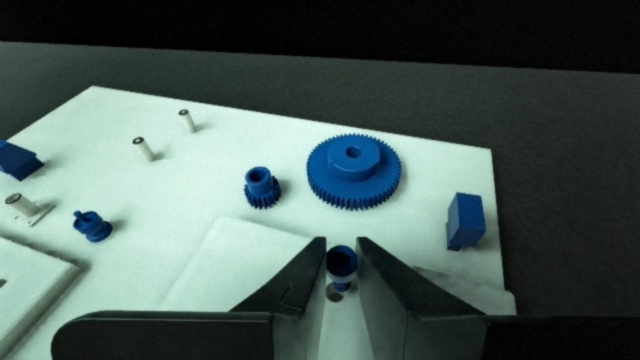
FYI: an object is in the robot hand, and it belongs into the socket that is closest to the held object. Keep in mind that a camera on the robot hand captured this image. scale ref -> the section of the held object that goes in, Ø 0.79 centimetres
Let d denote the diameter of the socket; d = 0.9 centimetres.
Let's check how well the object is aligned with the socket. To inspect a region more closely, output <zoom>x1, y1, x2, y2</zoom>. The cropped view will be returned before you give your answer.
<zoom>300, 250, 400, 350</zoom>
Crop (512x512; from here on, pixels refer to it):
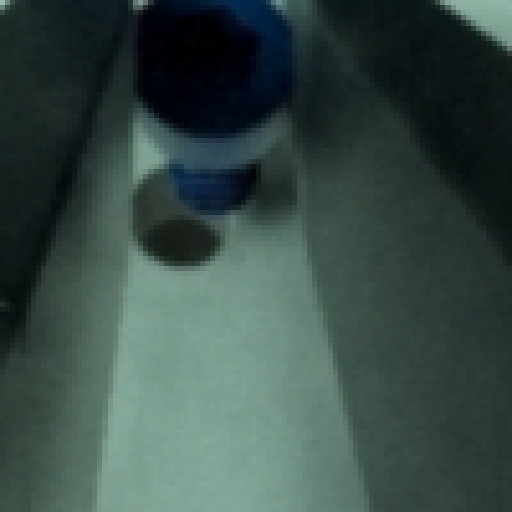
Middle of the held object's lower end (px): (213, 169)
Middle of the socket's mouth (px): (181, 213)
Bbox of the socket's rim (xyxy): [130, 163, 232, 265]
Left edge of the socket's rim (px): (130, 212)
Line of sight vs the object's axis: 16°
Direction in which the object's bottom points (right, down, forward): [0.07, 0.60, 0.80]
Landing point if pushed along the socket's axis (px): (213, 186)
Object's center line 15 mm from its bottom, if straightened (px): (214, 97)

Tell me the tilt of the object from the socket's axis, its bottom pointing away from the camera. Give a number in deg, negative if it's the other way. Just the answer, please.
4

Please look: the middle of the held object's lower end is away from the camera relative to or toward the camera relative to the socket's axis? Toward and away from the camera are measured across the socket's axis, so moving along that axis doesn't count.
Away

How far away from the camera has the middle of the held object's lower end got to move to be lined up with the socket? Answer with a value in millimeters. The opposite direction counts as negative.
-2.4

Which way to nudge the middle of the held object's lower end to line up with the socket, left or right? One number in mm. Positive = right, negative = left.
-2.9

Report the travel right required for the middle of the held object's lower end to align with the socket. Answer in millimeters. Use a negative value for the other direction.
-2.9
